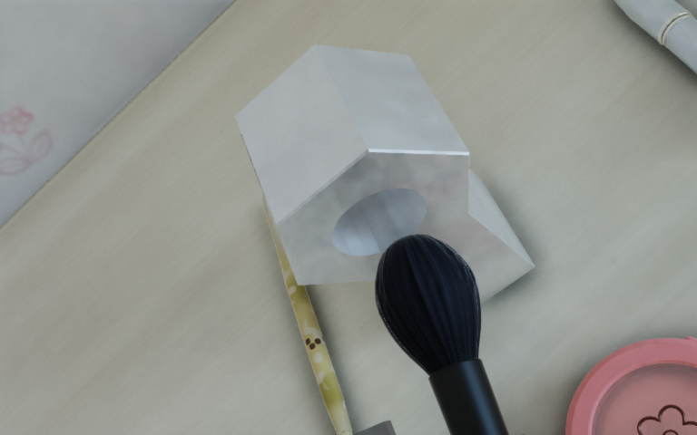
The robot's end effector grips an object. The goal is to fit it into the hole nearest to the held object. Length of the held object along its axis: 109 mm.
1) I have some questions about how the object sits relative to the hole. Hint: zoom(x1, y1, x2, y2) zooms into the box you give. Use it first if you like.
zoom(190, 85, 540, 435)
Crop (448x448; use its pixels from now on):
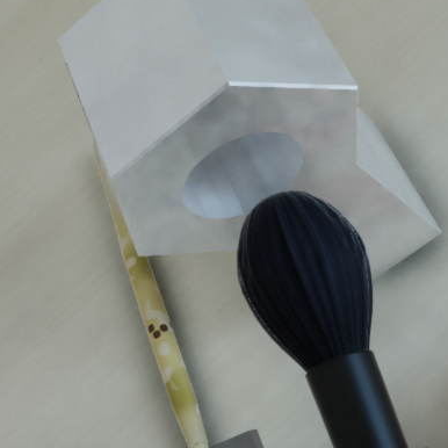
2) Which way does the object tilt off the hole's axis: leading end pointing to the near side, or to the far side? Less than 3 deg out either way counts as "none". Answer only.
Near side
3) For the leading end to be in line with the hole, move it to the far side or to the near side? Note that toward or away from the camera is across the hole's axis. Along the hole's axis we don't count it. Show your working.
Leading end at (275, 197), hole at (244, 176)
Gap along the axis ≈ 4.8 mm
Pushed straight in, it lands at (266, 181)
Its miss has a component of 14.1 px to the far side
Scale that way ≈ 2.52 px/mm
Offset = 14.1 / 2.52 = 5.6 mm
Final answer: Near side
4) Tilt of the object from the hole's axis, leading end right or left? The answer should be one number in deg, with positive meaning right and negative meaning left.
5
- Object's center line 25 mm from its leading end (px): (315, 303)
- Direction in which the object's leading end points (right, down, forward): [-0.31, -0.86, 0.40]
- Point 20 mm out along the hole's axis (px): (280, 250)
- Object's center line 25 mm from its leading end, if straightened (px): (322, 291)
